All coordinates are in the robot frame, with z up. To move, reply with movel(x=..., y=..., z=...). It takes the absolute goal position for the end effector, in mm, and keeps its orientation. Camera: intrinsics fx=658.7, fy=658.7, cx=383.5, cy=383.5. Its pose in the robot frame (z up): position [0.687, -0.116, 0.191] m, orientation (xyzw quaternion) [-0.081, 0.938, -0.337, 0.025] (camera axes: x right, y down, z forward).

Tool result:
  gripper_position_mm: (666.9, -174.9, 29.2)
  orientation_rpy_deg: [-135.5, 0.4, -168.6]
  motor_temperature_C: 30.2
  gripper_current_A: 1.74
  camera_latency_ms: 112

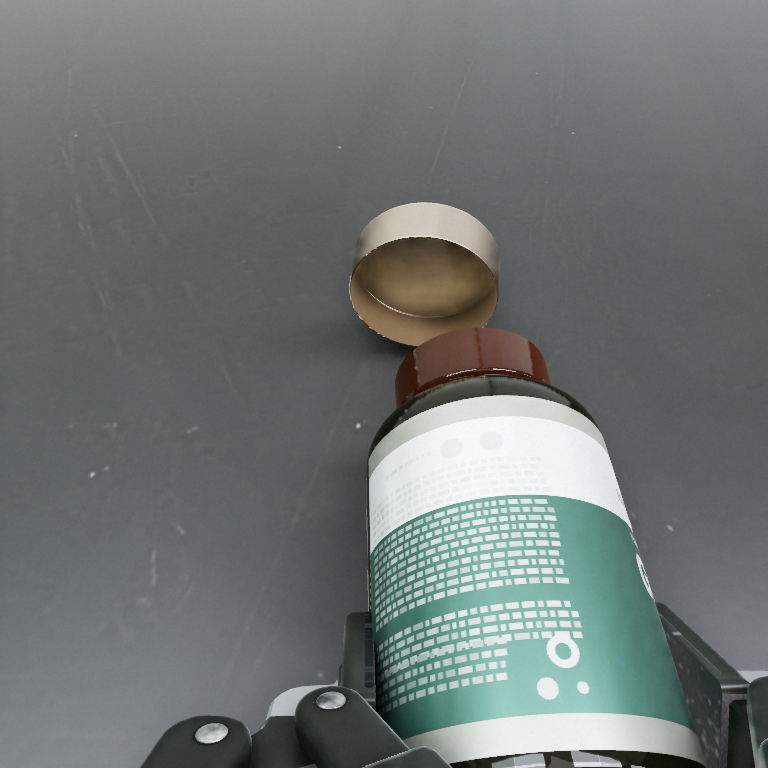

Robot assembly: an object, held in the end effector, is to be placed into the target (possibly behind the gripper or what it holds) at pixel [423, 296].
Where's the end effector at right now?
(666.9, -174.9, 29.2)

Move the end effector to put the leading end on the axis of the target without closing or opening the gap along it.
movel(x=683.7, y=-173.8, z=22.1)
